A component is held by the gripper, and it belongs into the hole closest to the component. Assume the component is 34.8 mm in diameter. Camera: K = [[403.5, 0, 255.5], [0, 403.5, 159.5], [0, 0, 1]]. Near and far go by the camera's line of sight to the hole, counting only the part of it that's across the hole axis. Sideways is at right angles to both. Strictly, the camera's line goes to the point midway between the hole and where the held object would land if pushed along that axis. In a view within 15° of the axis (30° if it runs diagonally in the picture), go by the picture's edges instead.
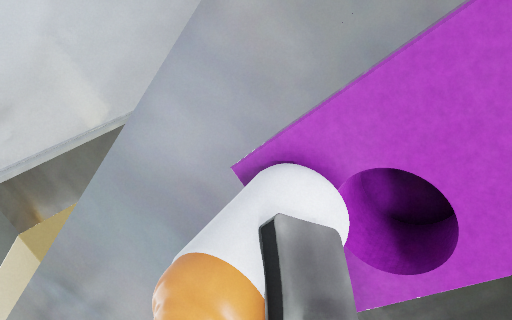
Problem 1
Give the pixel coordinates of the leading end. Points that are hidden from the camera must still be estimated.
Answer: [299, 209]
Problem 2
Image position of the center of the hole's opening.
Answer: [390, 223]
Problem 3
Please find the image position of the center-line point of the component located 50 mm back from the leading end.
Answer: [208, 317]
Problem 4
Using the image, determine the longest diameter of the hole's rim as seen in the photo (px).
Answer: 131 px
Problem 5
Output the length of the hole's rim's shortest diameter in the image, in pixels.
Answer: 101 px
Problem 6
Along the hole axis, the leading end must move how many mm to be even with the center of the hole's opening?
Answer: 1.7 mm
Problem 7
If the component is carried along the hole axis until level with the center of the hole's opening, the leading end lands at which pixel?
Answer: [301, 207]
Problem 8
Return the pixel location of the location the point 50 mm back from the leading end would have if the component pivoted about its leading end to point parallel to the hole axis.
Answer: [207, 317]
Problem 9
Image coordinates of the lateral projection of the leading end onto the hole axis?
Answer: [389, 226]
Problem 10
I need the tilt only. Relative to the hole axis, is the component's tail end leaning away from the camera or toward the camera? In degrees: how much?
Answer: 0°
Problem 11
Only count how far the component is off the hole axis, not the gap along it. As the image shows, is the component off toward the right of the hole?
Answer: No
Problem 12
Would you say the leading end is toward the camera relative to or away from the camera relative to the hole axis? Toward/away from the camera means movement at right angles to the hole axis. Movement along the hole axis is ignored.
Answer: away
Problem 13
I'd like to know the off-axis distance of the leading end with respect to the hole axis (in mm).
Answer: 28.2 mm
